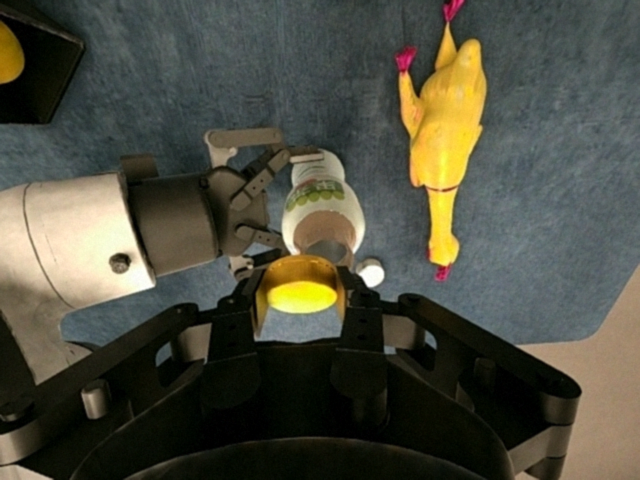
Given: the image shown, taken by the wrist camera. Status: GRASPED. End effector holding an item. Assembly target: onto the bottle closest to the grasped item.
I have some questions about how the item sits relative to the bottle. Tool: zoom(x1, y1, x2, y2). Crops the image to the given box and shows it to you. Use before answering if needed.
zoom(230, 200, 390, 360)
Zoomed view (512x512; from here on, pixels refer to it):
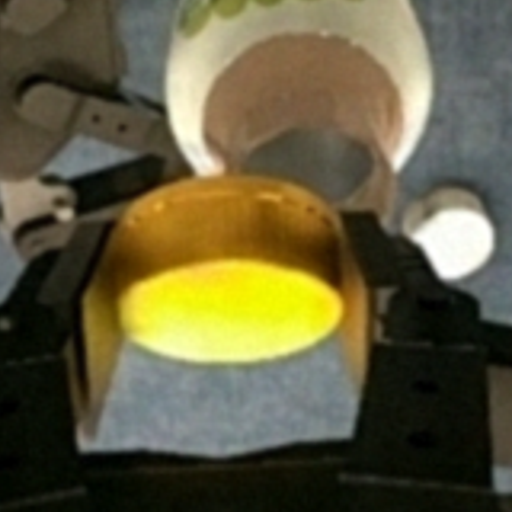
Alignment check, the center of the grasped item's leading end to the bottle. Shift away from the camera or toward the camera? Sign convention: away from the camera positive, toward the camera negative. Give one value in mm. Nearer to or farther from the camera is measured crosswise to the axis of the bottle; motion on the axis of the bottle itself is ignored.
-0.2
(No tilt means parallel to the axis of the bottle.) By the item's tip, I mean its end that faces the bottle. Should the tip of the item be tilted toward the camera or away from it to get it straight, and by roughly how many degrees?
Away from the camera, 25°
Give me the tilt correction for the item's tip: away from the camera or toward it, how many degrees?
Away from the camera, 25°
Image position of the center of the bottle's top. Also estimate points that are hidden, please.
(310, 197)
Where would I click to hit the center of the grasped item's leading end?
(229, 233)
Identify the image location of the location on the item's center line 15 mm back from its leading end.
(229, 310)
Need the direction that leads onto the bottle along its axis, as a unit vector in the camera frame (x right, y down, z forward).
[-0.06, -0.46, 0.88]
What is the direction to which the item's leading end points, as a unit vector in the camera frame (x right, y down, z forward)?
[-0.05, -0.80, 0.60]
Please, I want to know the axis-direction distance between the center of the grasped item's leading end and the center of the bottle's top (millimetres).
9.7 mm
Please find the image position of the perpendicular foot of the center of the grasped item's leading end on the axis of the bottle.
(314, 226)
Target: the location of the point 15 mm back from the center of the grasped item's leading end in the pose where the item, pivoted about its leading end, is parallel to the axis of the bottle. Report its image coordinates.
(228, 285)
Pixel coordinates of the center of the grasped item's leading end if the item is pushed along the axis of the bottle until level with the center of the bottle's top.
(229, 204)
